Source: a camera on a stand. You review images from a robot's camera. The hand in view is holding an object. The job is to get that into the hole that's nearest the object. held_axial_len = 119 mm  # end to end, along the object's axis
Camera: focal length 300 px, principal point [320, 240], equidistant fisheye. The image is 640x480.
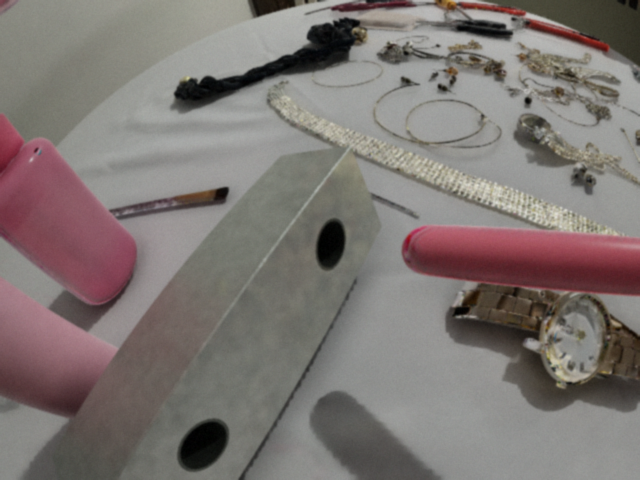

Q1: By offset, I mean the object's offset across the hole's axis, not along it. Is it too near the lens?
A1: No
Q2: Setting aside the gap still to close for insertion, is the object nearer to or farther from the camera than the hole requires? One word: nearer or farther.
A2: farther
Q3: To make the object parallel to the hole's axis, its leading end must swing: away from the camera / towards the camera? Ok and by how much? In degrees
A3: Towards, 1.7°
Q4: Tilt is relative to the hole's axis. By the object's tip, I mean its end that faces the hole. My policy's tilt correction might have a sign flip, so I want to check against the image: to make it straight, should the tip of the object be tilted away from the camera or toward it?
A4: The tip should be tilted toward the camera.
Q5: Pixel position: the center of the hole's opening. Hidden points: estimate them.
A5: [331, 244]
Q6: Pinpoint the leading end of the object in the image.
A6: [403, 247]
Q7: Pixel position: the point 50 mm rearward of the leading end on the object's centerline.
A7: [603, 263]
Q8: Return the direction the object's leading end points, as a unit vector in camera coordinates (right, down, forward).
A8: [-0.77, -0.06, 0.63]
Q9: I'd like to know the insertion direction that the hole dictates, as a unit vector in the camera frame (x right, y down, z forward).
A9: [-0.79, -0.08, 0.61]
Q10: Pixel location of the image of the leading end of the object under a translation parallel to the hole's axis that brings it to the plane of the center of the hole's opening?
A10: [336, 241]
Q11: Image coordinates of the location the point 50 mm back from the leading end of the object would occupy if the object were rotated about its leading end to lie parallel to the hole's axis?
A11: [601, 266]
